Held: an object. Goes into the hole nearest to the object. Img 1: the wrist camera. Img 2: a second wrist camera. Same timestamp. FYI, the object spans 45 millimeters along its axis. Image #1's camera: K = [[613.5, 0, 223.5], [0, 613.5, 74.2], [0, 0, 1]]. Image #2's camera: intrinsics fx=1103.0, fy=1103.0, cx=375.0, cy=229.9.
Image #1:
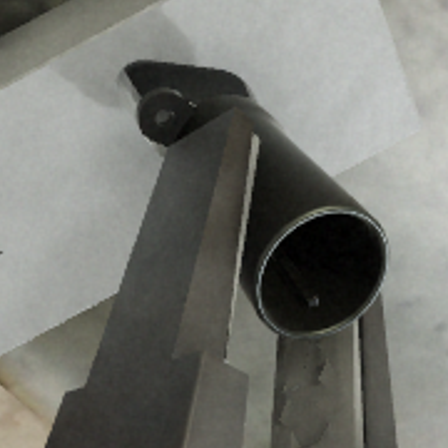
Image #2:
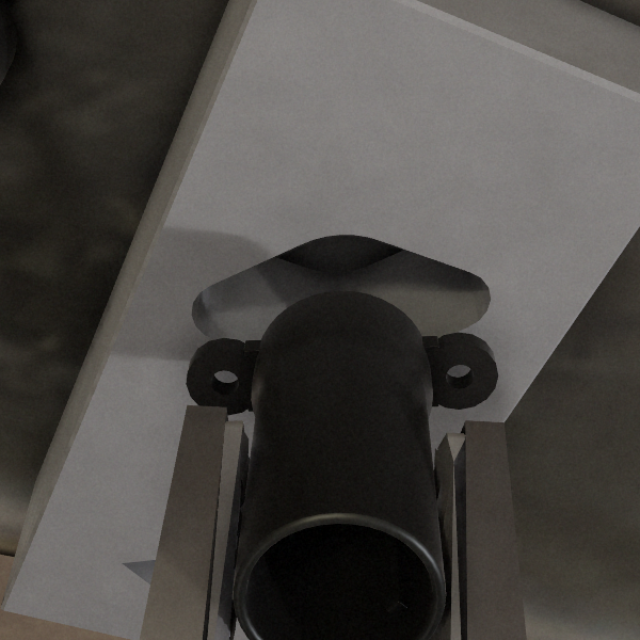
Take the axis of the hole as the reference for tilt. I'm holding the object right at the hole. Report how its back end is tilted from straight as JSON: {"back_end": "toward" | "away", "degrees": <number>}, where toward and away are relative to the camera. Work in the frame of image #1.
{"back_end": "toward", "degrees": 6}

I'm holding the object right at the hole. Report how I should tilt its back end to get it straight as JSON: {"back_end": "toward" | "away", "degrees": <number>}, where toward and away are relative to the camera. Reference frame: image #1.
{"back_end": "away", "degrees": 6}

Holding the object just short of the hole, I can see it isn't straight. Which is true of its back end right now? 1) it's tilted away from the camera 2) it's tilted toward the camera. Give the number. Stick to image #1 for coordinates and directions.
2

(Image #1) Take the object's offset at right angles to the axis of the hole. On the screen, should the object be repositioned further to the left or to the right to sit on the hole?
It should be repositioned further to the left.

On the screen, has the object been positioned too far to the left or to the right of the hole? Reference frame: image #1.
It has been positioned too far to the right.

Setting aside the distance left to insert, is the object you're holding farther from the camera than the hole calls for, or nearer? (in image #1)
Nearer

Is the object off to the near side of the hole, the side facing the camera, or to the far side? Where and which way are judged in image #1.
near

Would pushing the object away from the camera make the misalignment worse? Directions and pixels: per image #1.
No

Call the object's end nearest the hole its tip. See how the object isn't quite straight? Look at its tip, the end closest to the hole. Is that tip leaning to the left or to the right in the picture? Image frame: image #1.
Left

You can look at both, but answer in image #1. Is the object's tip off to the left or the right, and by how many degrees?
The left, 8°
